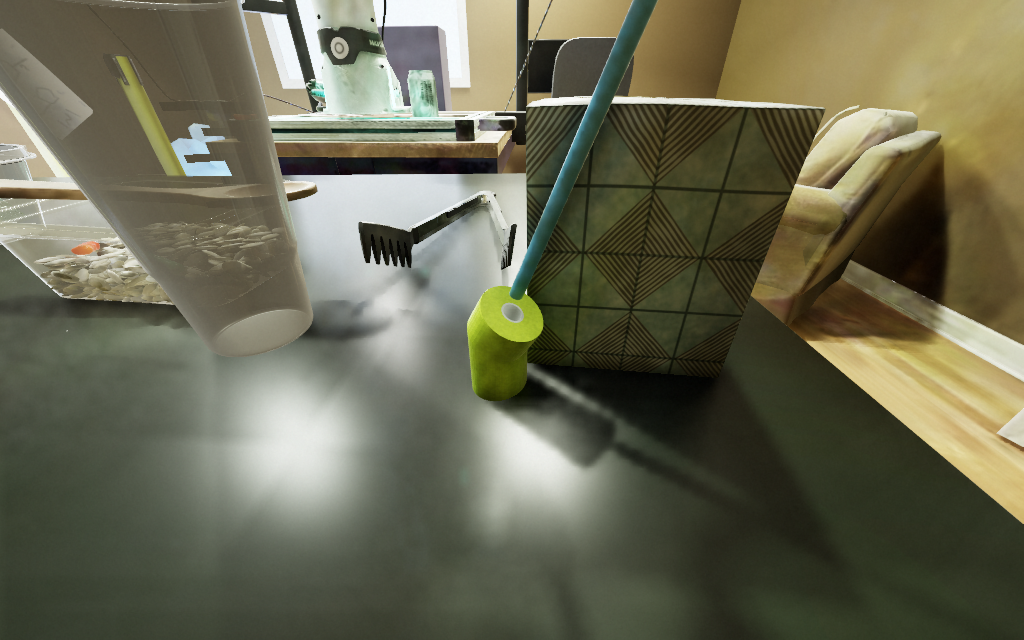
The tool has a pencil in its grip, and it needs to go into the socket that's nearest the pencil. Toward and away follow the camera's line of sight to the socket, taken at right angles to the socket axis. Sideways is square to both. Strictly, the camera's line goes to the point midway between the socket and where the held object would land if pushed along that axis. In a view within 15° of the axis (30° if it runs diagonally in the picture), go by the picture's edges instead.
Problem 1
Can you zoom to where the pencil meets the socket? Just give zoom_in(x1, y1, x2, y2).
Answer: zoom_in(470, 230, 580, 340)
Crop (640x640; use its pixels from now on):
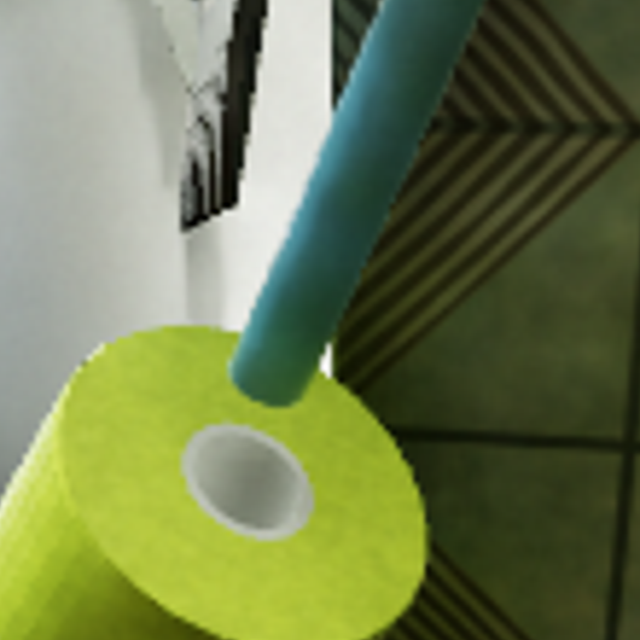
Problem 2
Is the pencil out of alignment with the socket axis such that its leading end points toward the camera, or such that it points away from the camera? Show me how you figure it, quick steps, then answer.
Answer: If it were straight, the pencil would be seen about 48° from end-on
It's seen about 59° from end-on
Its back end leans 59 - 48 = 11° away from the camera, so its leading end points toward the camera
So: toward
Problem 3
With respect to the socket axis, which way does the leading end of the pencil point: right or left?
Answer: right
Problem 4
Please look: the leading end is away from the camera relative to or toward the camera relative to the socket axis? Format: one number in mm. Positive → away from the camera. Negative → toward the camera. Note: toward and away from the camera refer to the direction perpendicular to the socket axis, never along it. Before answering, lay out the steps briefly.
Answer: Leading end at [263, 389], socket at [248, 480]
Gap along the axis ≈ 5.2 mm
Pushed straight in, it lands at [237, 427]
Its miss has a component of 37.5 px away from the camera
Scale that way ≈ 8.52 px/mm
Offset = 37.5 / 8.52 = 4.4 mm
So: +4.4
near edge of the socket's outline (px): [224, 516]
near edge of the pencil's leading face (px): [249, 407]
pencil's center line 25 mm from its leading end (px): [379, 123]
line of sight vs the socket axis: 45°
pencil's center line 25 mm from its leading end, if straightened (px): [405, 175]
